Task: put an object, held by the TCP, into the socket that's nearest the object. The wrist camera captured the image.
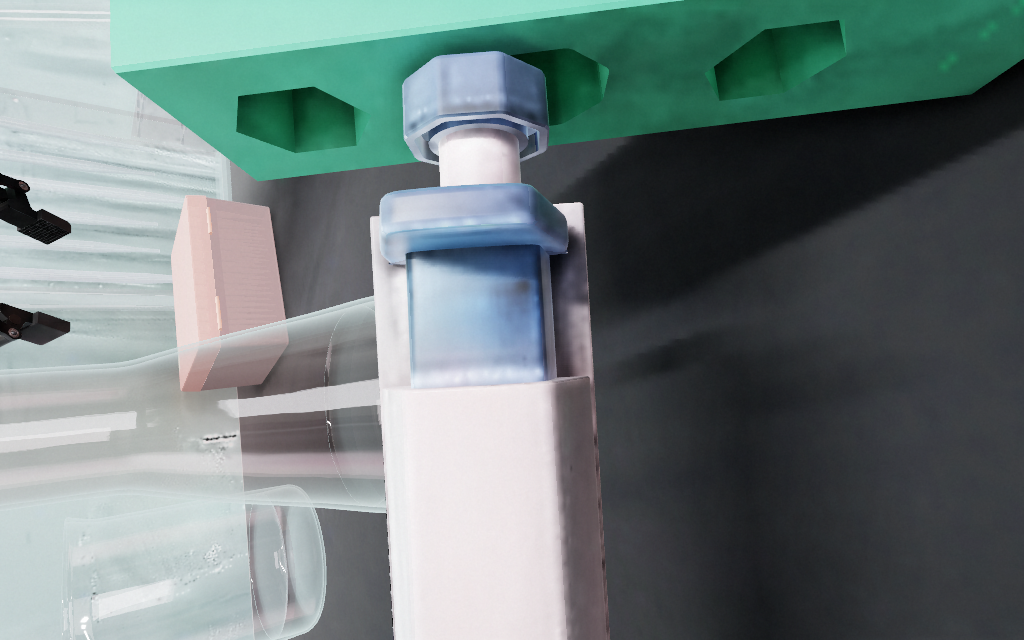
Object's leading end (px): (475, 88)
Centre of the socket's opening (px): (536, 94)
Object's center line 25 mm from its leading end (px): (486, 284)
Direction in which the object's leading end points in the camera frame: [-0.06, -1.00, 0.07]
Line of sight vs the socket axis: 61 deg
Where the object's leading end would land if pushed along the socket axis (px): (474, 77)
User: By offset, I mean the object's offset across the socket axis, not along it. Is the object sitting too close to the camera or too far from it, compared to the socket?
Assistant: Too close
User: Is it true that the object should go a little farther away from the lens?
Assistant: Yes
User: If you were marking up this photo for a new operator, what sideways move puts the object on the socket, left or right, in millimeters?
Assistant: Right, 7.8 mm
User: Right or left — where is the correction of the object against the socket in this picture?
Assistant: Right
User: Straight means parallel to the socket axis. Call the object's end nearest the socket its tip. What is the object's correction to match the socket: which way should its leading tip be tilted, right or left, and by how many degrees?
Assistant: Left, 3 degrees
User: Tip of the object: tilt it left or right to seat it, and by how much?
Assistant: Left by 3°
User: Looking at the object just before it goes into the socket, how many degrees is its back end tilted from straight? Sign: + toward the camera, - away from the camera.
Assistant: -3°
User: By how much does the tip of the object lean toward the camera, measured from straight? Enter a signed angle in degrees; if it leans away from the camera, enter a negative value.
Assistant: 3°
